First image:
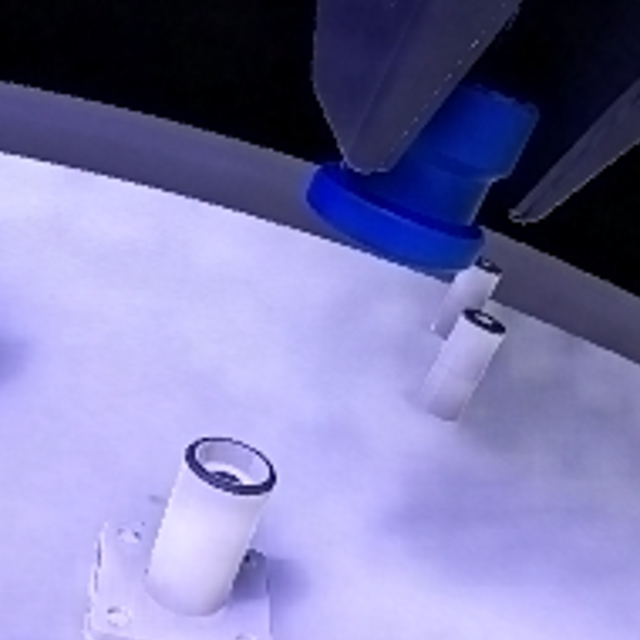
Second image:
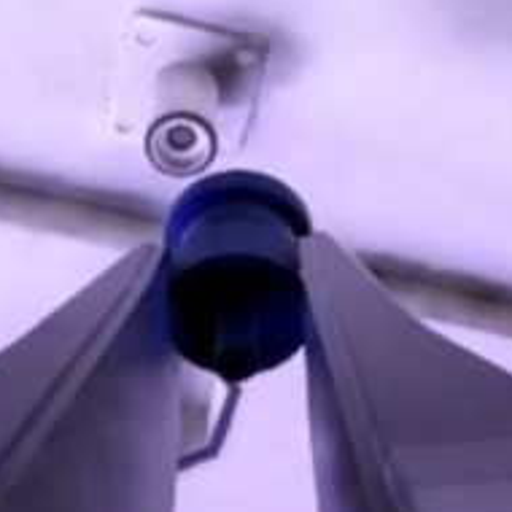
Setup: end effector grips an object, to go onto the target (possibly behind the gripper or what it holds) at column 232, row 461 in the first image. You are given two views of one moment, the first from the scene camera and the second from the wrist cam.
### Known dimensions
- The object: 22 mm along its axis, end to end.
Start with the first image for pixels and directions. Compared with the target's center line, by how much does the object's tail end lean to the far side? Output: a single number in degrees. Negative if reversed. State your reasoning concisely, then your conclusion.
If it were straight, the object would be seen about 77° from end-on
It's seen about 76° from end-on
Its tail end leans 77 - 76 = 1° to the near side, so its leading end points to the far side
Answer: -1
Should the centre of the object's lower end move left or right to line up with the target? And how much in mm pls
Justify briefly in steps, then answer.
Leading end at (388, 232), target at (232, 461)
Gap along the axis ≈ 23.1 mm
Pushed straight on, it lands at (288, 454)
Its miss has a component of 49.1 px right
Scale that way ≈ 11.05 px/mm
Offset = 49.1 / 11.05 = 4.4 mm
Answer: 4.4 mm left
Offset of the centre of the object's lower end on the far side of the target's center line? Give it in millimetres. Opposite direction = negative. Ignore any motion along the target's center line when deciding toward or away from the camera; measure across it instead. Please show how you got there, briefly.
The first image: leading end at (388, 232), target at (232, 461)
The second image: leading end at (238, 232), target at (180, 146)
Let g be the gap along the axis, d the offset away from the first image's camera, and s the offset to the right in the first image
s ≈ 4.4 mm
In the first image it looks 22.5 mm out along the axis: 0.86 g + 0.5 d - 0.02 s = 22.5
In the second image it looks 8.1 mm out along the axis: 0.46 g - 0.81 d + 0.37 s = 8.1
Solving: g = 23.2 mm, d = 5.2 mm
Answer: 5.2
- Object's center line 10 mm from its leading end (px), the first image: (438, 126)
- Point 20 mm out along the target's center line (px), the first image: (314, 258)
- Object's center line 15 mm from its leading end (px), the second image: (239, 321)
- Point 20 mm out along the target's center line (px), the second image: (175, 236)
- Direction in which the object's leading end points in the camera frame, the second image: [0.06, -0.59, 0.80]
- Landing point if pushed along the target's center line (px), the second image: (236, 127)
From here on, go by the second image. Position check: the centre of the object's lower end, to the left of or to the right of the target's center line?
Right
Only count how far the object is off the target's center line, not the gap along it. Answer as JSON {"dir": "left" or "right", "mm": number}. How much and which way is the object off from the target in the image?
{"dir": "right", "mm": 6.3}
